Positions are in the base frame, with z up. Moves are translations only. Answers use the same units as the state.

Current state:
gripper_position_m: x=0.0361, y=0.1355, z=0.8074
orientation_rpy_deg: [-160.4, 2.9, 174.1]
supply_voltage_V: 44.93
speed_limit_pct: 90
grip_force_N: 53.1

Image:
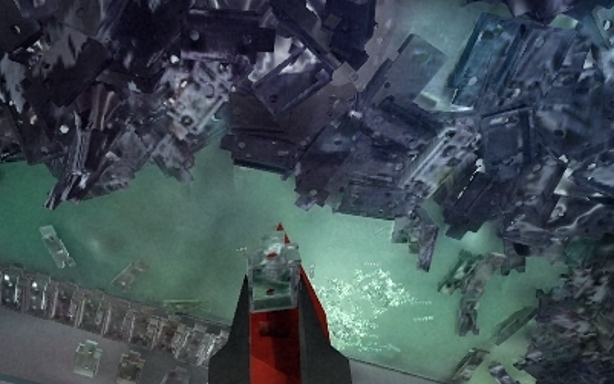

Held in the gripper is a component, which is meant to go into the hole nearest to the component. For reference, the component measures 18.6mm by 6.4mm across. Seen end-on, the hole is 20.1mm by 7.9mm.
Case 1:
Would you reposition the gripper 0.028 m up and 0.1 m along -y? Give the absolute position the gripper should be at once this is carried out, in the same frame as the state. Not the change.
x=0.0361, y=0.0355, z=0.8354
